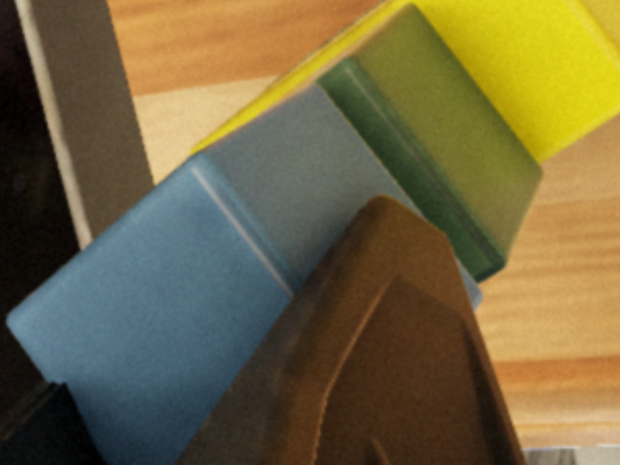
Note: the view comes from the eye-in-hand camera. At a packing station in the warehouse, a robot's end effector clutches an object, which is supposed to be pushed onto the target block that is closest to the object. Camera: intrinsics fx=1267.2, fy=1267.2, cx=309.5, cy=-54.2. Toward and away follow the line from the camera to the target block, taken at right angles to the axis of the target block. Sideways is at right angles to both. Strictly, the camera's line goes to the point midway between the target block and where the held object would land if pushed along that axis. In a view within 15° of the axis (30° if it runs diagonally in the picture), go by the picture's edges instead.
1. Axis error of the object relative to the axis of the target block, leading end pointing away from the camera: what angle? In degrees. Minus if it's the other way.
1

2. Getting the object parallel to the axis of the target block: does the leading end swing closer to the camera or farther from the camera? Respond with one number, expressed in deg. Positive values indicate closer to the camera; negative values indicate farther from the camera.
1

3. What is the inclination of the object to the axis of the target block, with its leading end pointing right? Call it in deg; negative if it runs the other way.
5

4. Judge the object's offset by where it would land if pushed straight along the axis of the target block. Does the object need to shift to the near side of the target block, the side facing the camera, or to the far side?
near

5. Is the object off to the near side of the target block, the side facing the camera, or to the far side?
far

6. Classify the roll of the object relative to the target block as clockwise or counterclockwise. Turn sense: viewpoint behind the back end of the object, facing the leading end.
Counterclockwise

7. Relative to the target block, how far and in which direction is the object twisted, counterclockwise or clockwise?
It's twisted 4° counterclockwise.

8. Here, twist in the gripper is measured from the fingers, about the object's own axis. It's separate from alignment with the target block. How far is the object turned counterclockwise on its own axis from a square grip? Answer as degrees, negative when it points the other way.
13

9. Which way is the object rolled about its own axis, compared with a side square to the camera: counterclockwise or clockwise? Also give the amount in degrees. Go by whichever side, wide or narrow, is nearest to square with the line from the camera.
Clockwise, 4°
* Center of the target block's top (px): (331, 227)
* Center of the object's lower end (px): (309, 257)
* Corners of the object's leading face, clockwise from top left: (147, 223), (318, 76), (491, 294), (301, 429)
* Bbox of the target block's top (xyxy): [165, 54, 511, 389]
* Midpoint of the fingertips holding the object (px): (275, 271)
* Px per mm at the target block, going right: 8.9
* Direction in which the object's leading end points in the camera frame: [0.38, -0.13, 0.91]
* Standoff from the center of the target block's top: 4 mm
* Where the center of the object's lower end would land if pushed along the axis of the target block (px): (321, 242)
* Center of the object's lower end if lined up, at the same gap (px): (319, 242)
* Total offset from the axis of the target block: 2 mm
